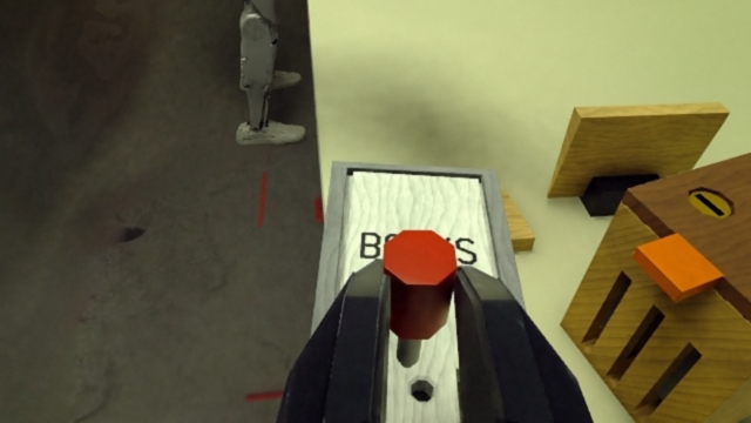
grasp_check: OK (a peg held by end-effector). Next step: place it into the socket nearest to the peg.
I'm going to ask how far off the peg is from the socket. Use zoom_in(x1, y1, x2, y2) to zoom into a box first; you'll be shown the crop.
zoom_in(320, 253, 490, 423)
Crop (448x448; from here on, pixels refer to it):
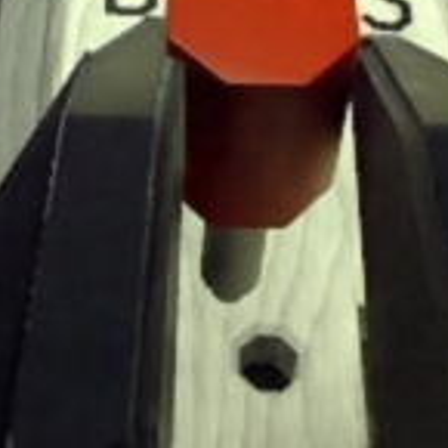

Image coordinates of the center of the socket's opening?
(269, 358)

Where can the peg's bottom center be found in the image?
(227, 290)

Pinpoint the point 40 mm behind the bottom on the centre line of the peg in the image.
(259, 32)

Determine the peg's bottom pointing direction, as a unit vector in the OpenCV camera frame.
[-0.02, 0.71, 0.70]

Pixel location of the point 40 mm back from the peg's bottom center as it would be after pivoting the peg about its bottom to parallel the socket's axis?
(273, 29)

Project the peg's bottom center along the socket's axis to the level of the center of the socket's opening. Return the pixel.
(203, 428)

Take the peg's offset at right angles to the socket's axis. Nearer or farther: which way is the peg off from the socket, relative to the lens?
Nearer

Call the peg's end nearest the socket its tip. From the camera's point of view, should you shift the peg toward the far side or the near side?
The far side

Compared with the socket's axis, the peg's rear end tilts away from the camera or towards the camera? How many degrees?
Towards, 1 degree

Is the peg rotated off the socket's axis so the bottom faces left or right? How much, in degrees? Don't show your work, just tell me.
Right, 1 degree

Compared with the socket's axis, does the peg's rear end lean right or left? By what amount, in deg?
Left, 1 degree
